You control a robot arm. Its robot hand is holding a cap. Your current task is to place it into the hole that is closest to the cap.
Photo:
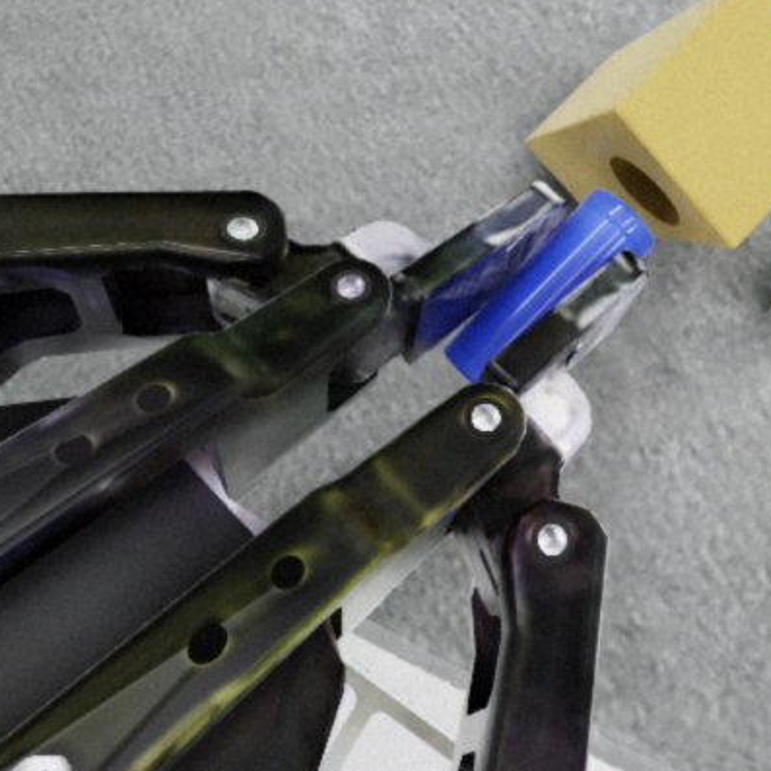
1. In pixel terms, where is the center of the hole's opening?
(644, 191)
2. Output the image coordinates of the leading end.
(625, 216)
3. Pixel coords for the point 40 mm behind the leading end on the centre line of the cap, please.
(489, 358)
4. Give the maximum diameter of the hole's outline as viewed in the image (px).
95 px
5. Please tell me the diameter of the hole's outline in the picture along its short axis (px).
26 px
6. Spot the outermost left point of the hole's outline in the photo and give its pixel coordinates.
(610, 158)
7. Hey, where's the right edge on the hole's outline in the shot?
(678, 225)
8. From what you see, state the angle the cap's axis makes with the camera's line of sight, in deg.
76°
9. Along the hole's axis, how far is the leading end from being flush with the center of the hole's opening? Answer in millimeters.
6.0 mm
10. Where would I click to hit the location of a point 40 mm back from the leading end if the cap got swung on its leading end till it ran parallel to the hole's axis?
(488, 357)
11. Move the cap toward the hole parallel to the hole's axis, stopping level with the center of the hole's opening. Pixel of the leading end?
(645, 196)
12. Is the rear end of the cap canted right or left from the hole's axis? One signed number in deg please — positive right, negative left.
0
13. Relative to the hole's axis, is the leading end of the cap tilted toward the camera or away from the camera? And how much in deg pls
away, 1°
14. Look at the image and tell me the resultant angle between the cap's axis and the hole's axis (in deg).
1°
